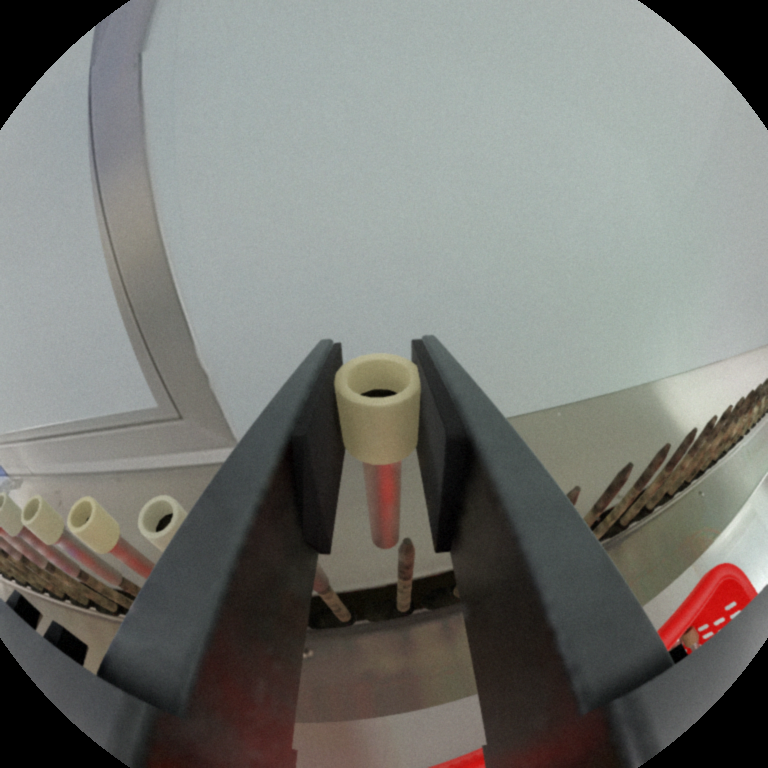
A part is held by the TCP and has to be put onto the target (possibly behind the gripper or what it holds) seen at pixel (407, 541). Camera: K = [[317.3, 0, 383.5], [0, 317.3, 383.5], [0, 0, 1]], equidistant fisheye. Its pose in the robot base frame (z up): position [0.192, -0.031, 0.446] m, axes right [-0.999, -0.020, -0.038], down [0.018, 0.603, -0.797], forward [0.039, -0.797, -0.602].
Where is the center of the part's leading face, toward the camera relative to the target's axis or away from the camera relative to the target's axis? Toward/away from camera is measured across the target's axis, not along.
toward

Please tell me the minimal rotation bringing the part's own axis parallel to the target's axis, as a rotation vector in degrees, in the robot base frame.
[0, 1, 0]

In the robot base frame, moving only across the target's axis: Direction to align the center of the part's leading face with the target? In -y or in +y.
-y

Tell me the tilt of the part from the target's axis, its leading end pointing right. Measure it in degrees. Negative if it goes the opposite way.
-1

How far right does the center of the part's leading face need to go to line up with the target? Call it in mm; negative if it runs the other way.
+9.8

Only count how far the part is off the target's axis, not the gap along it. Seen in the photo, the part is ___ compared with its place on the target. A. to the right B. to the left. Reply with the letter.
B

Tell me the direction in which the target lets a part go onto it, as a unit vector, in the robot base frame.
[0.00, 0.00, -1.00]
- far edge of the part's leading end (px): (385, 525)
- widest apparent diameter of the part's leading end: 28 px
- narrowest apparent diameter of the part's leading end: 24 px
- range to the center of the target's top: 15.8 cm
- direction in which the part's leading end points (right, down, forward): [0.02, 0.80, 0.60]
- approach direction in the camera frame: [0.04, 0.80, 0.60]
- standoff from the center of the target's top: 12.9 mm
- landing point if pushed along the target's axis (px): (386, 548)
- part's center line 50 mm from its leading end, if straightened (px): (379, 469)
